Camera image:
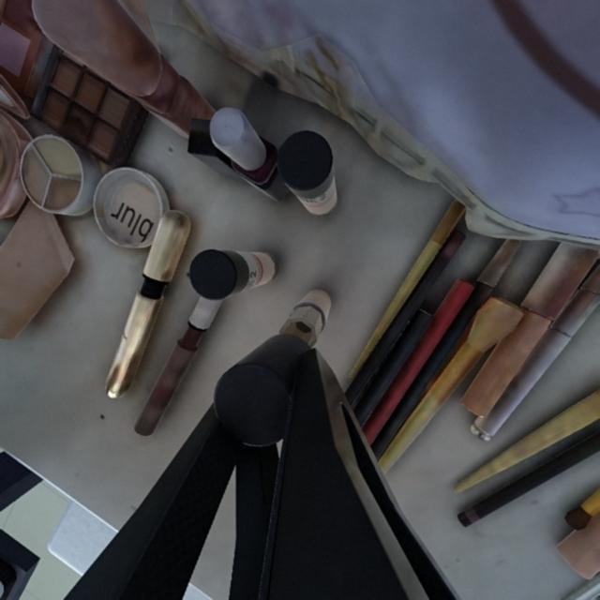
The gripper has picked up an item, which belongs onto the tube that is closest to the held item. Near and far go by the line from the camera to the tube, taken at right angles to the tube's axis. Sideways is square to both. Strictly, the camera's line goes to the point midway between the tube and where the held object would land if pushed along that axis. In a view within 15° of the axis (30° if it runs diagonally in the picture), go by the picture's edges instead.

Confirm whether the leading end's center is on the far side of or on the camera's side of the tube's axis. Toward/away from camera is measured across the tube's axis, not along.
Far side

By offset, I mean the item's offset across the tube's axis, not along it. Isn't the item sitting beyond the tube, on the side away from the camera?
Yes

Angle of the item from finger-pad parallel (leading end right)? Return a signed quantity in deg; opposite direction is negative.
0.0

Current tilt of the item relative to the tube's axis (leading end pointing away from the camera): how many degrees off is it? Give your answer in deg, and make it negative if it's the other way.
0.7
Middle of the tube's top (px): x=297, y=336
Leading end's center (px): x=286, y=362
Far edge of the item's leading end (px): x=273, y=386
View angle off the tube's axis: 18.3°
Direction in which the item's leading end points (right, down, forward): [0.20, -0.11, 0.97]
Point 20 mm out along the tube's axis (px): x=286, y=354
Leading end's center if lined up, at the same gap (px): x=288, y=351
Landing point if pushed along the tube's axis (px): x=296, y=345
